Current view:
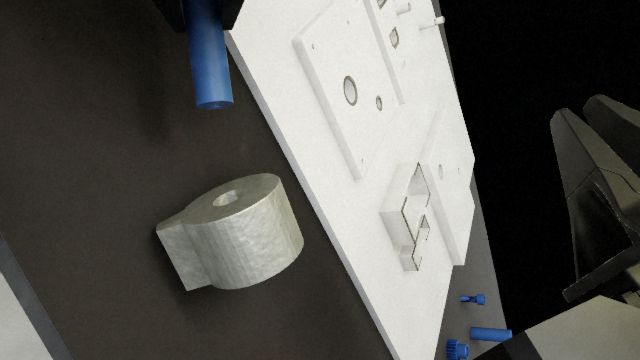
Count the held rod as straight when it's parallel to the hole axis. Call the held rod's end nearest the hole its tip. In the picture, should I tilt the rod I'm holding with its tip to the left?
No

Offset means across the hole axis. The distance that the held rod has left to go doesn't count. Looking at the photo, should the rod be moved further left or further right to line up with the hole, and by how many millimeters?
Further left, 9 mm

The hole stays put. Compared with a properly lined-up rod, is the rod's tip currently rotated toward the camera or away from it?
The tip is rotated 18° toward the camera.

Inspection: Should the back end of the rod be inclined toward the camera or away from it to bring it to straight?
The back end should be inclined 18° toward the camera.

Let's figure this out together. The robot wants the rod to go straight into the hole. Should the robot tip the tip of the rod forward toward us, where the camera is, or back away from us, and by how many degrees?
Back away from us, 18 degrees.
